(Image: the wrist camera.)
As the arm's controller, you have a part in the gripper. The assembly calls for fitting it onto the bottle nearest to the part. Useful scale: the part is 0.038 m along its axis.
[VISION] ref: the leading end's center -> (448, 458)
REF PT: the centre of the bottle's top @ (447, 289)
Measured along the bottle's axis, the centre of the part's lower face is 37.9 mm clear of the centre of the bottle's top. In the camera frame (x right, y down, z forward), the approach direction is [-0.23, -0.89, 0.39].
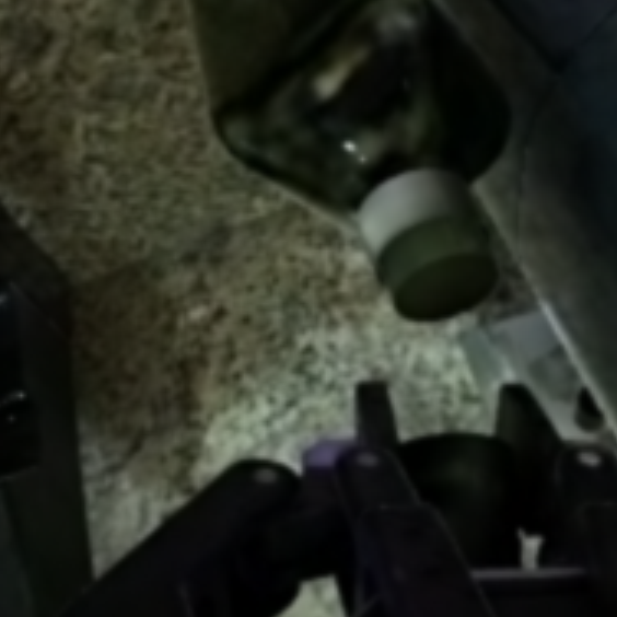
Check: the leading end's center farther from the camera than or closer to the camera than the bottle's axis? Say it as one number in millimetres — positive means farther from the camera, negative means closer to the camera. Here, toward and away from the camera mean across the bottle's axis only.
7
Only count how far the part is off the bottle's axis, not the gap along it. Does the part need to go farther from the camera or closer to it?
Closer to the camera, by 7 mm.
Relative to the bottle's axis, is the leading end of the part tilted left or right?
Right
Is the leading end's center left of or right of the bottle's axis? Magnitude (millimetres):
Left, 13 mm
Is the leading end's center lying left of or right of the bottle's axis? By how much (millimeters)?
Left, 13 mm
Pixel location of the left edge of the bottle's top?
(394, 309)
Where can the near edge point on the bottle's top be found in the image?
(437, 258)
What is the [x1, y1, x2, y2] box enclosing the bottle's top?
[393, 253, 500, 322]
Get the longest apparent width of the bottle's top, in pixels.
112 px
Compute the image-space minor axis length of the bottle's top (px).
60 px
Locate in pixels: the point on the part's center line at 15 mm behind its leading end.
(452, 521)
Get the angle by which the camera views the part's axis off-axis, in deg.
70°
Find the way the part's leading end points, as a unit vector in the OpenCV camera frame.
[0.00, -0.93, 0.37]
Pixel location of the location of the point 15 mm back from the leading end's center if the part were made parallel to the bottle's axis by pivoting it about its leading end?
(468, 518)
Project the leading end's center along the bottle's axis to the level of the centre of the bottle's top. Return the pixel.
(402, 323)
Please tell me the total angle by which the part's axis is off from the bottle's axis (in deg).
14°
